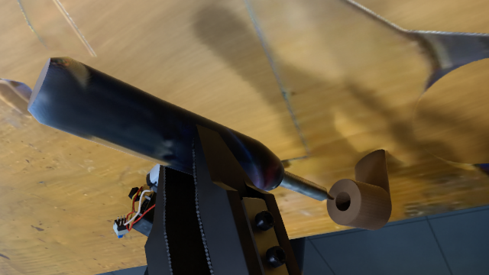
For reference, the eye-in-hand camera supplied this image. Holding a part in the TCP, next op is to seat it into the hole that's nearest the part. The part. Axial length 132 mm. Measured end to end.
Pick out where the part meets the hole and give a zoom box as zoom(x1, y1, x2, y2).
zoom(260, 160, 360, 260)
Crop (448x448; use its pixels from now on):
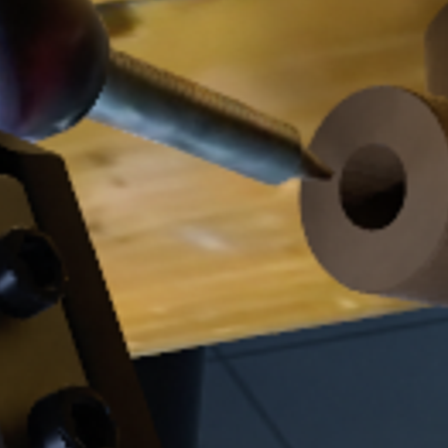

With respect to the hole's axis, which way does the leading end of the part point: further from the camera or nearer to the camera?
further

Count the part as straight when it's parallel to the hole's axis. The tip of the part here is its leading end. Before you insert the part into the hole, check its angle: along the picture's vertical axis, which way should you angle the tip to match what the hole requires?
Up

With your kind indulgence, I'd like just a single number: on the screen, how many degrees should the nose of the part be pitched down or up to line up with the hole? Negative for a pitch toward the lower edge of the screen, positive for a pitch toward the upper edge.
+6°

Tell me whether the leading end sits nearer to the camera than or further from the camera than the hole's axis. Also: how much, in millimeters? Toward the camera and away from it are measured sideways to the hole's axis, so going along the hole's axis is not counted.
further, 4 mm

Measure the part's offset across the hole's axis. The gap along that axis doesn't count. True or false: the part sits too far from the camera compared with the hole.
True
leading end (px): (331, 175)
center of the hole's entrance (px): (372, 187)
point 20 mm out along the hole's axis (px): (227, 156)
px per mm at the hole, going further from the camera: 7.2
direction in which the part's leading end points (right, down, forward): [0.76, 0.34, 0.55]
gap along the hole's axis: 2 mm
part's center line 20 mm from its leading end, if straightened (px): (186, 144)
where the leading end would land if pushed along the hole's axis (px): (345, 178)
